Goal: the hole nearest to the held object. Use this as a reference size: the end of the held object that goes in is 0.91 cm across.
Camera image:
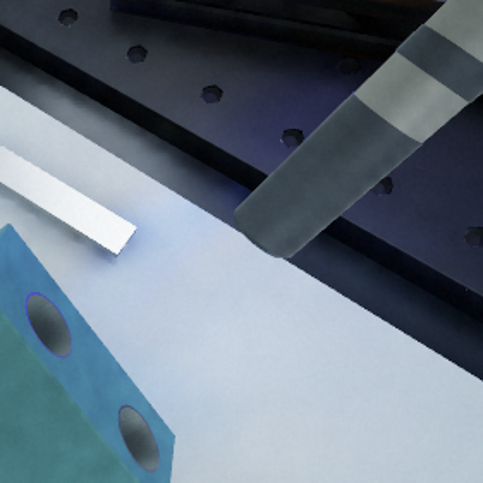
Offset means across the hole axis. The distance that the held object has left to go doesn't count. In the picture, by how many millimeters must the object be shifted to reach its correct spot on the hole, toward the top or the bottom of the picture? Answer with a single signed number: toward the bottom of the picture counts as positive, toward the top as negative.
-3.5 mm
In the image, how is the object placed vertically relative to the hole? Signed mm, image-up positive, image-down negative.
-3.5 mm
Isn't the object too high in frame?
No
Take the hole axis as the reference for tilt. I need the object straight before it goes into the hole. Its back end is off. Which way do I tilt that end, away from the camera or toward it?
Away from the camera.
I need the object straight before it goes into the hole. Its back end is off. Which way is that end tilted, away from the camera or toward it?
Toward the camera.
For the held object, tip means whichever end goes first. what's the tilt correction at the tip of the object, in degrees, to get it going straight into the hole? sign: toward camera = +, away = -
+8°
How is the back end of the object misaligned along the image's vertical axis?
Tilted up
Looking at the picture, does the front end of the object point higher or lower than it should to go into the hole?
lower
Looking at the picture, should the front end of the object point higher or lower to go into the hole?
higher
